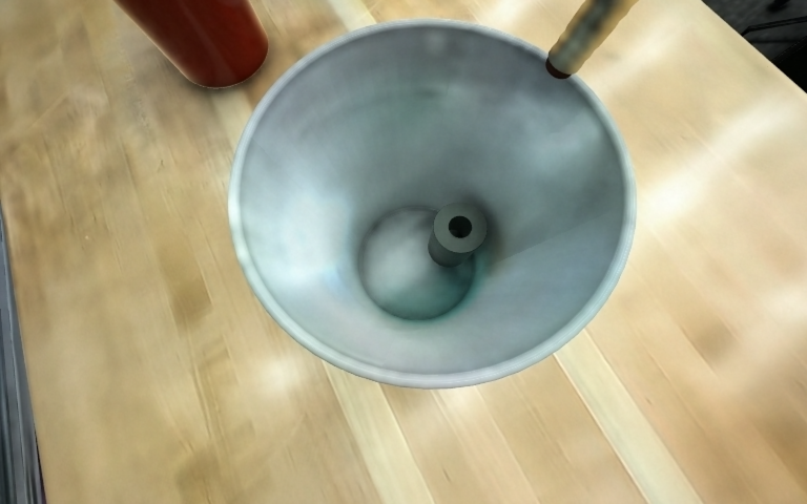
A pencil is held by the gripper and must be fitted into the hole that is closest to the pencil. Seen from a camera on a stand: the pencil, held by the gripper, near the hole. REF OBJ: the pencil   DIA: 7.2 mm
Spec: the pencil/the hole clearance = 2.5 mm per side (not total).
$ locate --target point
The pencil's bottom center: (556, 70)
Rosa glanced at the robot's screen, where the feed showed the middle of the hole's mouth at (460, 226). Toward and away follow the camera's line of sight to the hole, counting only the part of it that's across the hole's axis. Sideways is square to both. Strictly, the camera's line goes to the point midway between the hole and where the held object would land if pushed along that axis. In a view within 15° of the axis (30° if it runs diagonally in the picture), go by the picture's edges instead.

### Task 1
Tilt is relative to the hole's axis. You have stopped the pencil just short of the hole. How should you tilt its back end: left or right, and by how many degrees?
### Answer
Left, 8°

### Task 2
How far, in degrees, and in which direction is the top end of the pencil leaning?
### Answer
8° to the right

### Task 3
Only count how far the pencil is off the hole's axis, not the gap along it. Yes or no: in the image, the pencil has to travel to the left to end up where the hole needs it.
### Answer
Yes

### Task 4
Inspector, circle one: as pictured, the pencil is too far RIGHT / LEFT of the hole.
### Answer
Right

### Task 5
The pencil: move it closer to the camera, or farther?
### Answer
Closer

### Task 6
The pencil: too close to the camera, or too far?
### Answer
Too far

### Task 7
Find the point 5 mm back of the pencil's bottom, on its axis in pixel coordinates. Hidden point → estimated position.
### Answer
(575, 45)

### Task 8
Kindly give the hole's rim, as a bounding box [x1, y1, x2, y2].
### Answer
[448, 215, 471, 238]

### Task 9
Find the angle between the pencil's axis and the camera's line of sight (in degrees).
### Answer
63°

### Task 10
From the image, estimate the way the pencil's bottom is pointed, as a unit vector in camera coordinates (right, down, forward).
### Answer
[-0.18, 0.29, 0.94]

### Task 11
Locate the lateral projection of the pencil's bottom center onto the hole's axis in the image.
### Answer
(533, 98)
